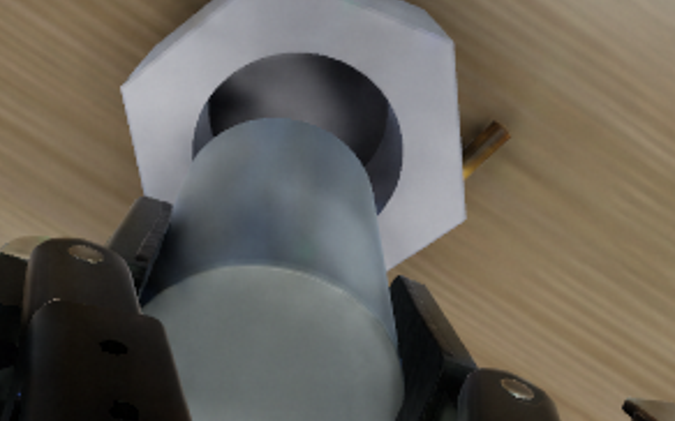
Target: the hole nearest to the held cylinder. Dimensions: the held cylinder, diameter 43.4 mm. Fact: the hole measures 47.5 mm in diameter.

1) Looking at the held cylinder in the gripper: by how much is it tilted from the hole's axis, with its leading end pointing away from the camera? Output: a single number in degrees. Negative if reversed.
-1.5
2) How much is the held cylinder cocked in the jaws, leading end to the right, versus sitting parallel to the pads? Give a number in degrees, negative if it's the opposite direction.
0.1
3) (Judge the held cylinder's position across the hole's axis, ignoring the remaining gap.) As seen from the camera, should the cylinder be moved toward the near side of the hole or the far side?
near
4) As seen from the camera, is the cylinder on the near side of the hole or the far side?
far
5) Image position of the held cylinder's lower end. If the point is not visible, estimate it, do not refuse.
(277, 208)
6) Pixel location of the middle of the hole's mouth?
(297, 155)
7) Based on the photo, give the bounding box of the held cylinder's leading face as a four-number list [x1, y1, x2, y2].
[181, 117, 374, 291]
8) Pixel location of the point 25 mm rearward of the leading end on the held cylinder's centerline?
(270, 265)
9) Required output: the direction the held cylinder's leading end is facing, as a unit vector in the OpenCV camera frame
[0.05, -0.35, 0.93]
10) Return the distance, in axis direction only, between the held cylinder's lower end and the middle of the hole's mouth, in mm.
4.2 mm
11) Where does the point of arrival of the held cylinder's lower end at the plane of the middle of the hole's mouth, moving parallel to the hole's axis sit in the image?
(277, 200)
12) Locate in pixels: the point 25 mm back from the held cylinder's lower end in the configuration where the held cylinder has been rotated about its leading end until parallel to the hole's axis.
(273, 262)
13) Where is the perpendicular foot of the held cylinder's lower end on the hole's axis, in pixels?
(297, 162)
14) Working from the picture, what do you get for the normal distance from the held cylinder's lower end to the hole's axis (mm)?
11.9 mm
